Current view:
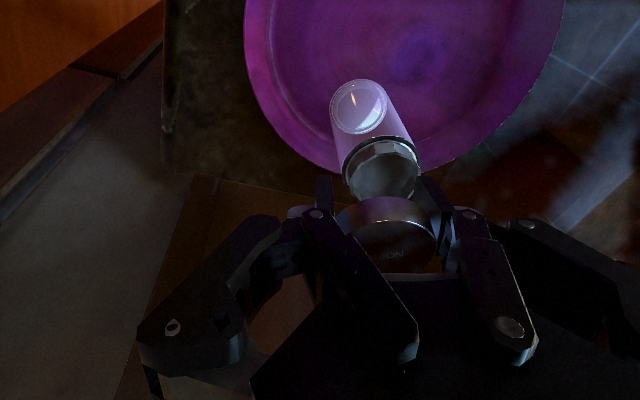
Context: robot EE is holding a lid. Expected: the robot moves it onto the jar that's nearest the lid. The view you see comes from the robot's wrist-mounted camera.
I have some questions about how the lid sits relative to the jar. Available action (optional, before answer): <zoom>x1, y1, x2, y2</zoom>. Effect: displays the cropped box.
<zoom>270, 100, 450, 280</zoom>
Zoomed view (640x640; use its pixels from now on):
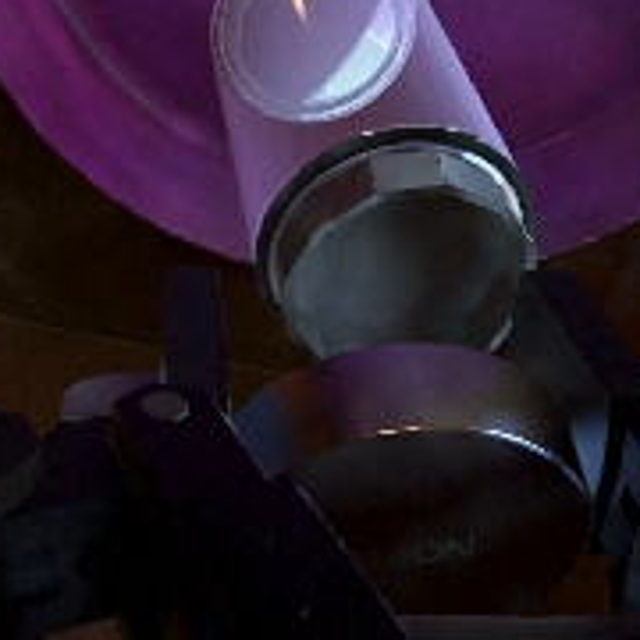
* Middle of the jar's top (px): (410, 293)
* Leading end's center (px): (387, 467)
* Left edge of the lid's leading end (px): (218, 506)
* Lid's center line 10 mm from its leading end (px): (399, 534)
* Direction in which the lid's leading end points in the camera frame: [-0.02, -0.71, 0.70]
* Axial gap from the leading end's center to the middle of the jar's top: 36.0 mm
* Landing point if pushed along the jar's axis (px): (337, 288)
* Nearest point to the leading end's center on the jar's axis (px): (473, 471)
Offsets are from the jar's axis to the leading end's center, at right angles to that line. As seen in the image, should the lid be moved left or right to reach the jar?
Right
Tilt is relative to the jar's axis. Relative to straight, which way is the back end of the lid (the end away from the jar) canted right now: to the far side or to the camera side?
Far side
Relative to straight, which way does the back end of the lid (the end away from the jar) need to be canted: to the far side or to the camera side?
Camera side
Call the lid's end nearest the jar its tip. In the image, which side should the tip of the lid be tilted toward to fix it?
Left
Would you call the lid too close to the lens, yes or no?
Yes
